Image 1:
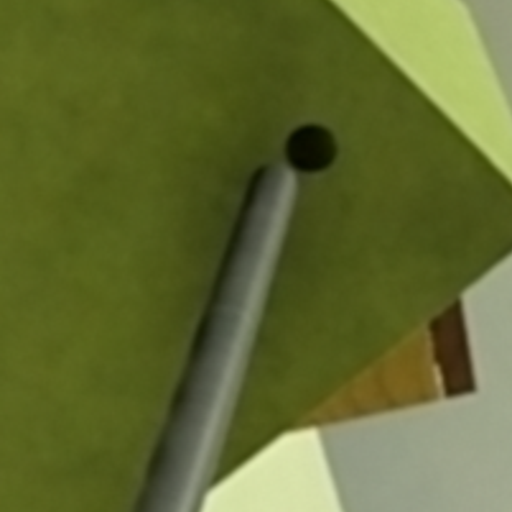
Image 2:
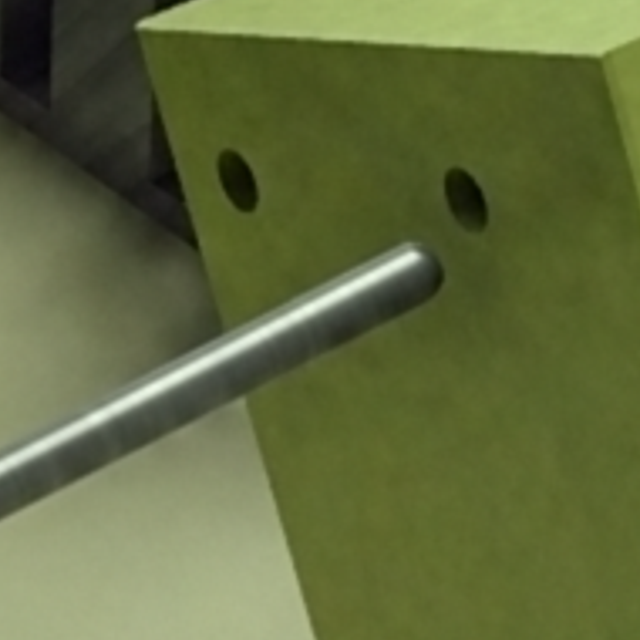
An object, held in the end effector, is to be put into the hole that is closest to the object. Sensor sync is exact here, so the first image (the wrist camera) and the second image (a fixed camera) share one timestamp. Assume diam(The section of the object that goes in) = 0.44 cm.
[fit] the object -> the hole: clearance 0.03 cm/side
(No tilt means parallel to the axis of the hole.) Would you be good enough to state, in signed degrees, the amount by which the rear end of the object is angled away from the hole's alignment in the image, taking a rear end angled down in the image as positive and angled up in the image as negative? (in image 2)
+3°
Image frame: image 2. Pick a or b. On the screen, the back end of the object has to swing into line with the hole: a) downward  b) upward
b
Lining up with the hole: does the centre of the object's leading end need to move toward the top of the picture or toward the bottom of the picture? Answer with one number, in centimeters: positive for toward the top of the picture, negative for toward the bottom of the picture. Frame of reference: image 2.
0.31
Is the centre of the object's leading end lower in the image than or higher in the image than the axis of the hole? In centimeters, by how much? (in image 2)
Lower, 0.31 cm
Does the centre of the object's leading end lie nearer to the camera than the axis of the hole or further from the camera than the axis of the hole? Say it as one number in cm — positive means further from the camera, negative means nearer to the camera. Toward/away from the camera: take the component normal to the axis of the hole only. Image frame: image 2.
0.21
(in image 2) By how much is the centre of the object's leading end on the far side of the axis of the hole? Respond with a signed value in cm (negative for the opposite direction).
0.21
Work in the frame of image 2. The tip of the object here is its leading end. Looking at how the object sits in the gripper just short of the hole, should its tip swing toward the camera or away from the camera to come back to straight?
Its tip should swing 9° away from the camera.
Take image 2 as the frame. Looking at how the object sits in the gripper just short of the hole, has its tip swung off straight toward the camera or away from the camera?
Its tip has swung 9° toward the camera.
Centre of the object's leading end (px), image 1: [275, 177]
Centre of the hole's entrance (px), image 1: [311, 148]
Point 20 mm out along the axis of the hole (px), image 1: [324, 254]
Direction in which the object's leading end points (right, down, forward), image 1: [0.24, -0.46, 0.86]
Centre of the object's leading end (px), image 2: [438, 261]
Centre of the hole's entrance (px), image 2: [465, 200]
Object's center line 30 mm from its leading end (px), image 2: [71, 448]
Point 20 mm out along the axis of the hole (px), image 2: [233, 300]
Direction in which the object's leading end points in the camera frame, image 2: [0.81, -0.43, 0.40]
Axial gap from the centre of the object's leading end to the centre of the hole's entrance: 0.27 cm
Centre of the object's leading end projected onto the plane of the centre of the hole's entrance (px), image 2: [469, 247]
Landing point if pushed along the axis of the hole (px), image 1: [274, 164]
